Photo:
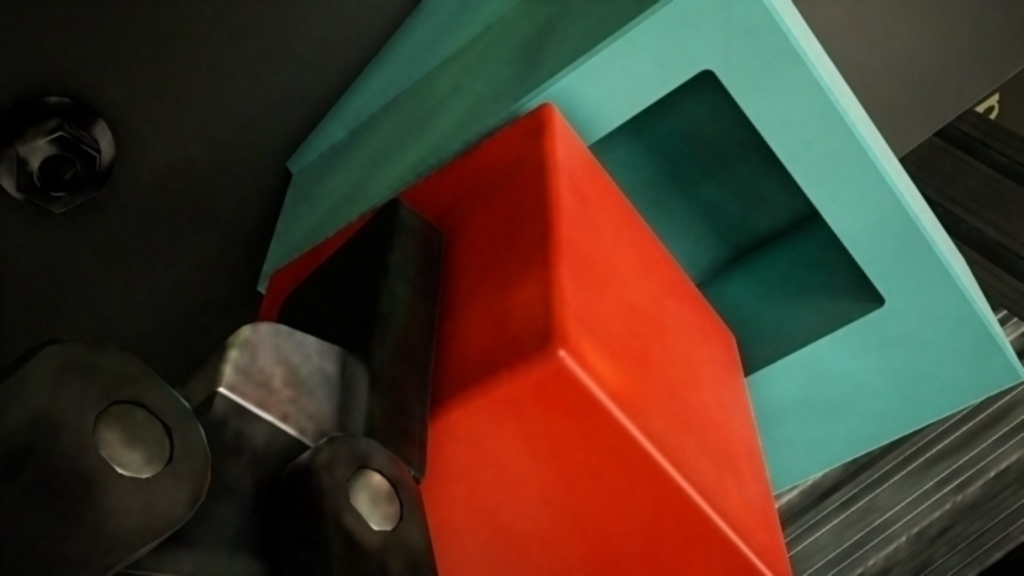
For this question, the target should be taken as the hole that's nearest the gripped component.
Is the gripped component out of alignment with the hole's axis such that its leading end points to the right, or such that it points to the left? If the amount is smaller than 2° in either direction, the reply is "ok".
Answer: ok
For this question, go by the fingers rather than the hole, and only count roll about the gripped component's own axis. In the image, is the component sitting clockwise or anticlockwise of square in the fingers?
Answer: clockwise
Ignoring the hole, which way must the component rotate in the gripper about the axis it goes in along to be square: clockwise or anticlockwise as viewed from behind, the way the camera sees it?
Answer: anticlockwise
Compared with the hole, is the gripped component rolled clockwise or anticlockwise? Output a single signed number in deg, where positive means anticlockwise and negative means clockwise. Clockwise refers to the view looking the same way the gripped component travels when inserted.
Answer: -3
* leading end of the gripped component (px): (507, 304)
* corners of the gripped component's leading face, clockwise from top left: (267, 272), (549, 95), (736, 335), (476, 462)
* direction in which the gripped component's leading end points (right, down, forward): [0.00, -0.63, 0.78]
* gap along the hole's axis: 5.0 mm
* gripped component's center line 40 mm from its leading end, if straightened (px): (502, 542)
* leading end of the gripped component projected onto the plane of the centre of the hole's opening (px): (507, 282)
